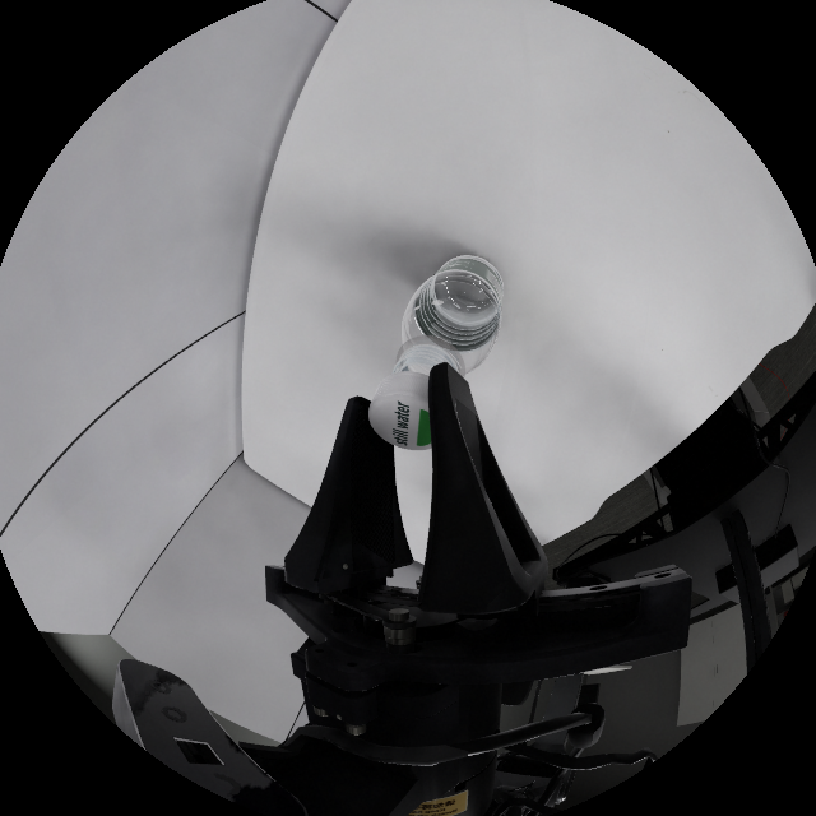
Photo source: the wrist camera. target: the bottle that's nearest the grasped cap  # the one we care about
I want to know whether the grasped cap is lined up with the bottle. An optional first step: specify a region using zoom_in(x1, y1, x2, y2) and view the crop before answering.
zoom_in(340, 340, 470, 470)
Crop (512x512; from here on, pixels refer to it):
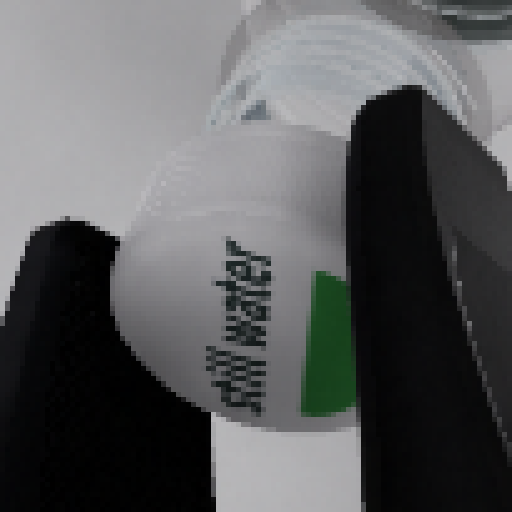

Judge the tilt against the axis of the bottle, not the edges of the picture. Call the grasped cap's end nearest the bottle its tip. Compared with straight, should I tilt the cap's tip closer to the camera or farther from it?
Farther from the camera.

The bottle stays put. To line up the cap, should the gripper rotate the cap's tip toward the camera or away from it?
Rotate the tip 5.2° away from the camera.

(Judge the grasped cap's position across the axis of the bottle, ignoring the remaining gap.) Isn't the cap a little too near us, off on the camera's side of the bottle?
No

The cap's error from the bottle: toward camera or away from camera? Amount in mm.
Away from camera, 2 mm.

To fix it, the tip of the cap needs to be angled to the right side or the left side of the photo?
It needs to be angled to the right side.

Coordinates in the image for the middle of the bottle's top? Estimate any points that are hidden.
(311, 193)

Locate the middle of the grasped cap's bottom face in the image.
(291, 247)

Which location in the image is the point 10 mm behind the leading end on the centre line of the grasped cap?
(268, 319)

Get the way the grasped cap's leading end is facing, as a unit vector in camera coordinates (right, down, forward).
[0.23, -0.69, 0.69]

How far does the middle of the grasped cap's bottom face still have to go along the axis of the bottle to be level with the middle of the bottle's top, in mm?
6 mm

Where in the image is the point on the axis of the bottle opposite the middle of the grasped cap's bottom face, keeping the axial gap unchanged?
(294, 227)

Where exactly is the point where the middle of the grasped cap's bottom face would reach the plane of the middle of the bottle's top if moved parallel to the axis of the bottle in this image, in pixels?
(308, 212)
